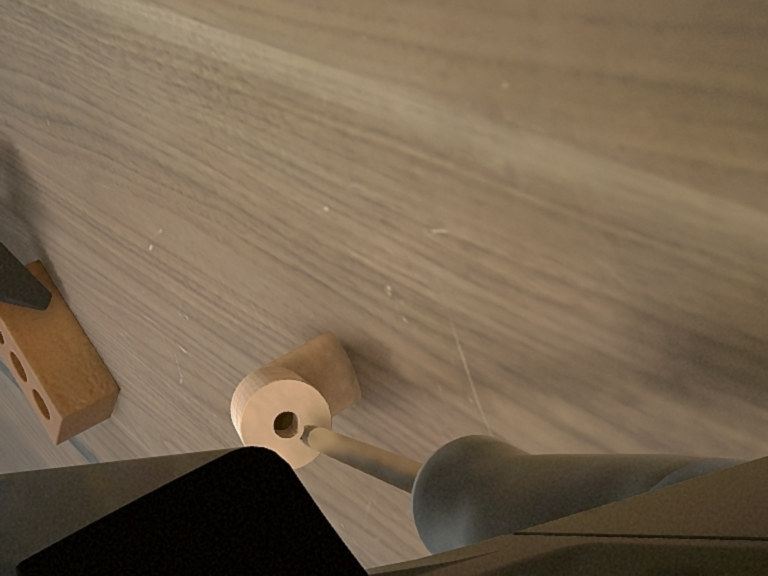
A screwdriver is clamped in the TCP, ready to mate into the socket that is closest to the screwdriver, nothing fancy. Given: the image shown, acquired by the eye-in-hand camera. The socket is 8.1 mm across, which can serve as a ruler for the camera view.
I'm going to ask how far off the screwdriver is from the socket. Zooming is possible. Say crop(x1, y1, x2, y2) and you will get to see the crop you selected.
crop(260, 390, 360, 490)
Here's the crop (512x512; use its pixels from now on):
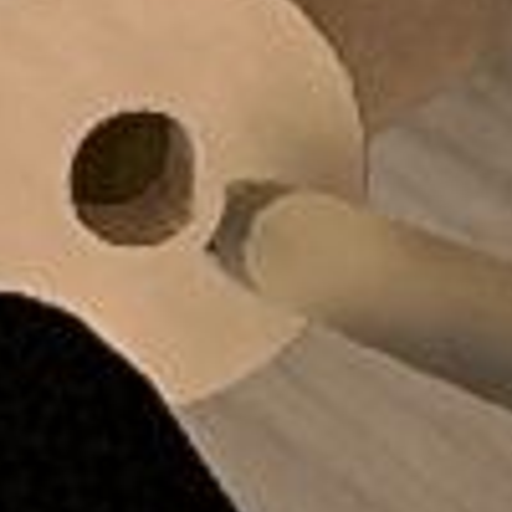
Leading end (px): [238, 224]
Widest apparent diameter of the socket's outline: 142 px
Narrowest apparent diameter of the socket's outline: 135 px
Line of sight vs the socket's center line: 13.6°
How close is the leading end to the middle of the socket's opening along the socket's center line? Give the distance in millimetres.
Hard to tell from nearly end-on: about 0 to 13 mm. A look from the side would help.
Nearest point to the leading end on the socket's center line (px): [141, 183]
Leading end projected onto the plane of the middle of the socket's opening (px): [233, 219]
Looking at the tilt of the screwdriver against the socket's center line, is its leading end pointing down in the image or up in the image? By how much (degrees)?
4.4° down
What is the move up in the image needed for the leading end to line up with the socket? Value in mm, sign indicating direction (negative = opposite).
2.7
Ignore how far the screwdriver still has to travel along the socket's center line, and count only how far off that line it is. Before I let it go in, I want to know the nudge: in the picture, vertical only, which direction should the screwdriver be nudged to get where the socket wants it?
Up
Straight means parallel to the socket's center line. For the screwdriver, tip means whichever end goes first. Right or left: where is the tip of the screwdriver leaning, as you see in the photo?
left
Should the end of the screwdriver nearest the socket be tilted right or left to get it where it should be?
right
